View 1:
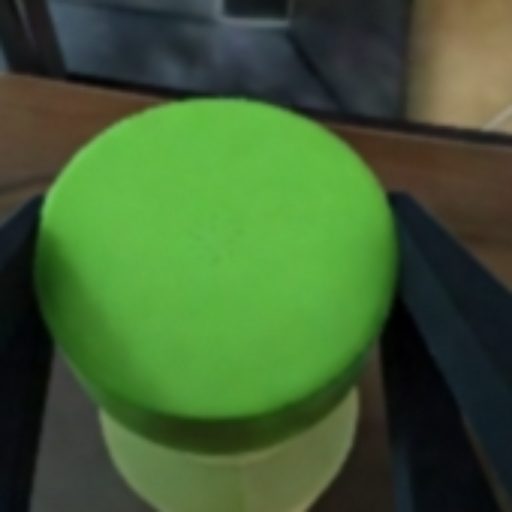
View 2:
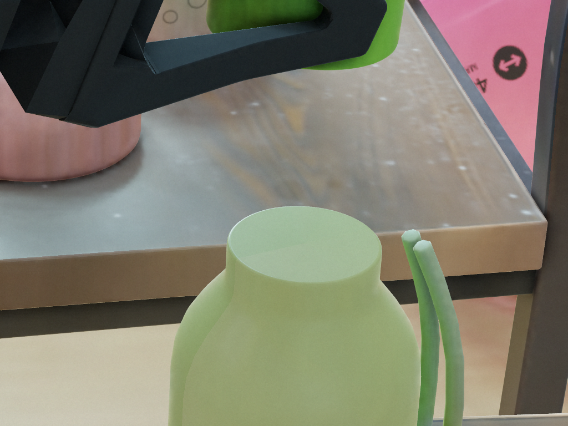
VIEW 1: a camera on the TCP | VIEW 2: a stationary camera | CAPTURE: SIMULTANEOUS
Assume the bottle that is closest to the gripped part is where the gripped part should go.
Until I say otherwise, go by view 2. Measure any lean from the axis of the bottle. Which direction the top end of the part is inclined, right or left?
It is inclined to the right.
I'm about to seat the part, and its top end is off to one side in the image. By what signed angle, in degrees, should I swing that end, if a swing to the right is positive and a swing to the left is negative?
-4°
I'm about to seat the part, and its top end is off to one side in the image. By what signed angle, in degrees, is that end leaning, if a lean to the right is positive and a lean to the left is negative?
4°
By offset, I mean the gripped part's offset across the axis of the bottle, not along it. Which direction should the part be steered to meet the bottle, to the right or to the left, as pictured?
It should be steered to the right.
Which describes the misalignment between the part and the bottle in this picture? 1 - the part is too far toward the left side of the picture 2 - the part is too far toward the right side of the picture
1
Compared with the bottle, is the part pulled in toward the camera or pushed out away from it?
Pulled in
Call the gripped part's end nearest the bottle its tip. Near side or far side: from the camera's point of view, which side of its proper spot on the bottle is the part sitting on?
Near side
